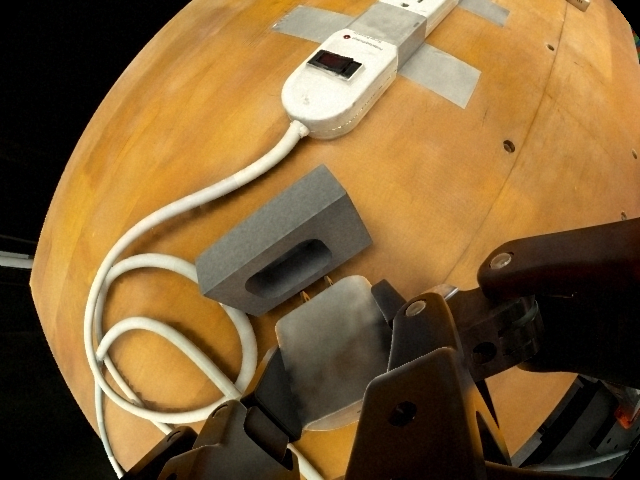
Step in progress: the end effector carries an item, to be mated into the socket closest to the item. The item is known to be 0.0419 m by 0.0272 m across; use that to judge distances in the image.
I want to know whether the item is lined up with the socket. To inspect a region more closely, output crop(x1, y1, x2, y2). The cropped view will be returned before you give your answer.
crop(140, 170, 420, 450)
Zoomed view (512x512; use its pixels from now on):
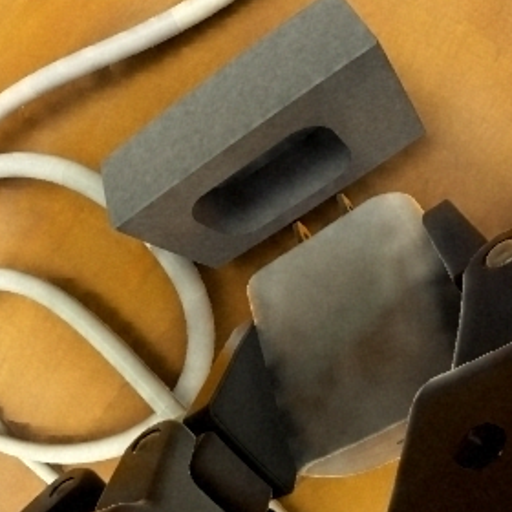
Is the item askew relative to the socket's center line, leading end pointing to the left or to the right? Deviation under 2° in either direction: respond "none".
Right
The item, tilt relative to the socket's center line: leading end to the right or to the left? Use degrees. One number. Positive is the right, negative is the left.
3
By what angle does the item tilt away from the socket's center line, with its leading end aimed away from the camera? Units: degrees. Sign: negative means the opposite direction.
14
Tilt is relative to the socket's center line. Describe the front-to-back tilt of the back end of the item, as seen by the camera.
Leaning toward the camera
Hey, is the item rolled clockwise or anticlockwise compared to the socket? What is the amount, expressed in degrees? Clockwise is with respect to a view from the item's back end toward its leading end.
0°
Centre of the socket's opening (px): (273, 186)
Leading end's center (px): (321, 212)
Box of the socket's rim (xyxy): [192, 126, 351, 235]
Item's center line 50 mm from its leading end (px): (402, 397)
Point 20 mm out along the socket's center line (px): (303, 251)
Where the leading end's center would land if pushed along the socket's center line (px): (301, 172)
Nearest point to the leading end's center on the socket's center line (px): (291, 227)
